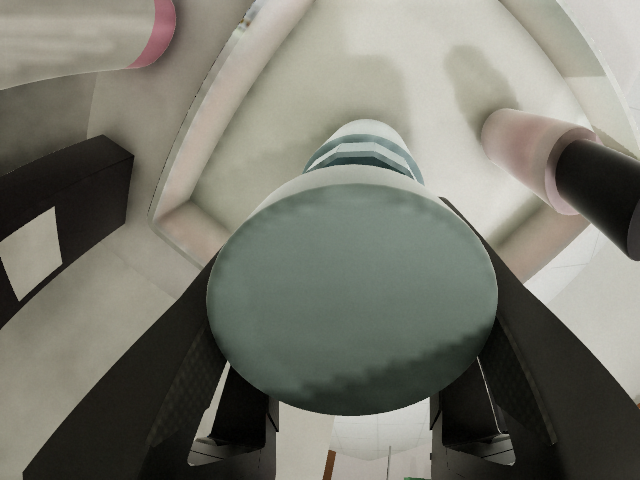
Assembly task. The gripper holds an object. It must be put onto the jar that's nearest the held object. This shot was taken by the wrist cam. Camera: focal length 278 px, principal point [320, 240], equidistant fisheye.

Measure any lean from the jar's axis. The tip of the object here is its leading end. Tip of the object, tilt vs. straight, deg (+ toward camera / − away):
-6°
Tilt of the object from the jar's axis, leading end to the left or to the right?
Left
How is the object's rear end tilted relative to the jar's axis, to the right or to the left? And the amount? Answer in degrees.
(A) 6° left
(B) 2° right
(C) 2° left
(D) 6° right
D
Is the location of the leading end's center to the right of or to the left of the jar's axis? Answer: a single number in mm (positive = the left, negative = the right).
-1
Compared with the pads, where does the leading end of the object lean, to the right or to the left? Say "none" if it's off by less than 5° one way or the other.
none
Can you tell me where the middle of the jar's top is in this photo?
[358, 217]
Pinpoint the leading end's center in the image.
[351, 280]
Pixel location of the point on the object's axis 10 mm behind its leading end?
[352, 316]
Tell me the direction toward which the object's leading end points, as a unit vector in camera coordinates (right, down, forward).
[0.08, -0.41, 0.91]
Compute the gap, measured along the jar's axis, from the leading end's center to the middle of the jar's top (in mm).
27
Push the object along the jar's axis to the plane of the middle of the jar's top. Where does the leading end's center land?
[360, 218]
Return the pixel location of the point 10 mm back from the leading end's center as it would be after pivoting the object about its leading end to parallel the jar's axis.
[345, 320]
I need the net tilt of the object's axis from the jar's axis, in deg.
8
